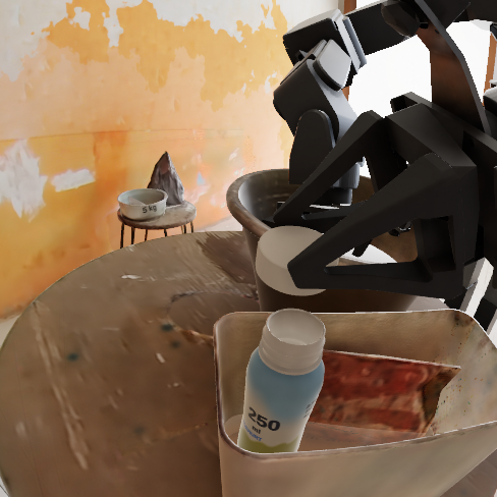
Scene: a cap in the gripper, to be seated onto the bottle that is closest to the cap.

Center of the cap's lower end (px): (294, 269)
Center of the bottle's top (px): (296, 325)
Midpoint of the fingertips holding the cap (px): (283, 249)
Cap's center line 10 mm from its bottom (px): (298, 253)
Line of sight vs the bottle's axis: 52°
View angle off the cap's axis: 53°
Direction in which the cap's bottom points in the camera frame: [-0.02, 0.81, 0.58]
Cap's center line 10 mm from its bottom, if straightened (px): (297, 251)
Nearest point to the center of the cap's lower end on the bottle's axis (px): (307, 269)
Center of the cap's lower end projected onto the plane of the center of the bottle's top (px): (284, 326)
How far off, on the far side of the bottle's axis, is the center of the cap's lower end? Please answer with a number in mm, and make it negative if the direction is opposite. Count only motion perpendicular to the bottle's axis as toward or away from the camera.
-2.2
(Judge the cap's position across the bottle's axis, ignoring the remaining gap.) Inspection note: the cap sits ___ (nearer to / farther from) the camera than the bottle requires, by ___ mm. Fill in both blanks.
Nearer to, 2.2 mm
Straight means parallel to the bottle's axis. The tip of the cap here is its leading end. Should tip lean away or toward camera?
toward
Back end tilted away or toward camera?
toward
